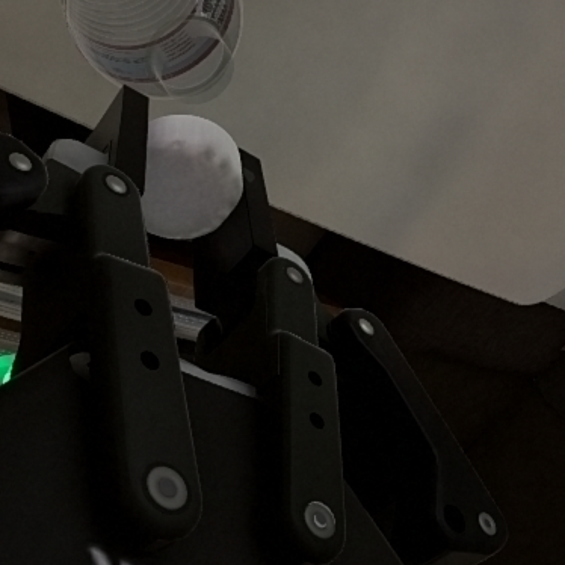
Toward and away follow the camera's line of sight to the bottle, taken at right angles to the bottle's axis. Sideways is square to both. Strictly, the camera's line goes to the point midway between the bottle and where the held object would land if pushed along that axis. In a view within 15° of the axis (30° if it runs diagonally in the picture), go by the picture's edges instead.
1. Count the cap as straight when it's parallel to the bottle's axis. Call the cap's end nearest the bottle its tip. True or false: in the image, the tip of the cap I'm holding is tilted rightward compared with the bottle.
True
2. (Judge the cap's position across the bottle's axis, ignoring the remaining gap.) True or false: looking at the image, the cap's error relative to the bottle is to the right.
False
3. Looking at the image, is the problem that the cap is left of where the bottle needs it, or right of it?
It's left of it.
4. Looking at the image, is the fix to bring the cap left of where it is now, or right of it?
The fix is to bring it right.
